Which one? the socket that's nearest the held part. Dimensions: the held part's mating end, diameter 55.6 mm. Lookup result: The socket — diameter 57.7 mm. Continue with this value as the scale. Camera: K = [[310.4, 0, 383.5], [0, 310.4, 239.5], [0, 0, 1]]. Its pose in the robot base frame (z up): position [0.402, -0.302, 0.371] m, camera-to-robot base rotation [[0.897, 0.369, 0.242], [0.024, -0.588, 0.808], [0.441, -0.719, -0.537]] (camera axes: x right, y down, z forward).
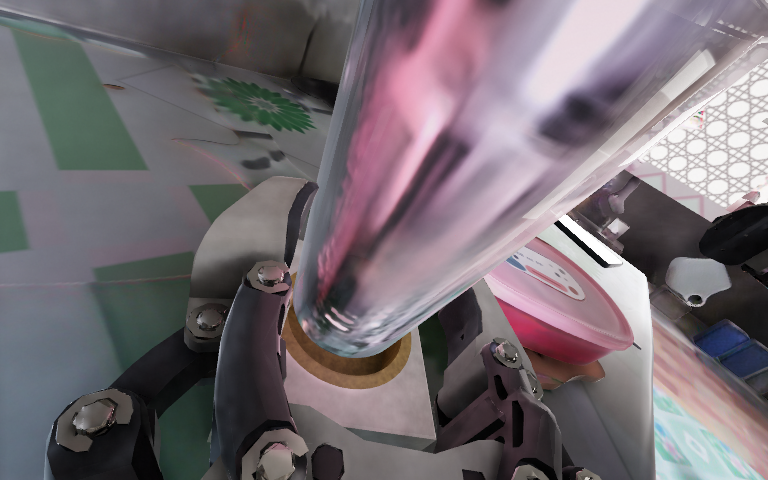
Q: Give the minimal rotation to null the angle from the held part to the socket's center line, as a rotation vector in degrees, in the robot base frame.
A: [-10, 3, 0]

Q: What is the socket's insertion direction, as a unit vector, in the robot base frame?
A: [0.00, 0.00, -1.00]

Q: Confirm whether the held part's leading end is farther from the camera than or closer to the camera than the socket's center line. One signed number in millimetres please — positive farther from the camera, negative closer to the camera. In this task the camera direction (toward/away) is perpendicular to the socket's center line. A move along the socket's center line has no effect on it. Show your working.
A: Lower end at (349, 304), socket at (348, 316)
Gap along the axis ≈ 7.0 mm
Pushed straight in, it lands at (343, 312)
Its miss has a component of 0.6 px farther from the camera
Scale that way ≈ 1.59 px/mm
Offset = 0.6 / 1.59 = 0.4 mm
Final answer: +0.4

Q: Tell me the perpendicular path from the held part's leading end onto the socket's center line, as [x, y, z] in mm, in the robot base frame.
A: [2.6, -1.3, 0.0]

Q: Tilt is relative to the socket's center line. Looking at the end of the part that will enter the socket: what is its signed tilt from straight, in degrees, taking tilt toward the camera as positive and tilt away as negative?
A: -10°

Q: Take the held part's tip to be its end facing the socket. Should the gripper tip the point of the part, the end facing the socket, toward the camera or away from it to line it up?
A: Toward the camera
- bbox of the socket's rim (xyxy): [287, 271, 401, 375]
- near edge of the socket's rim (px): (319, 363)
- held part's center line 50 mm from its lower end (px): (392, 236)
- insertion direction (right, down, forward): [-0.44, 0.72, 0.54]
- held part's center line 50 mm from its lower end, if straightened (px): (399, 224)
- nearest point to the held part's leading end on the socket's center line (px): (354, 307)
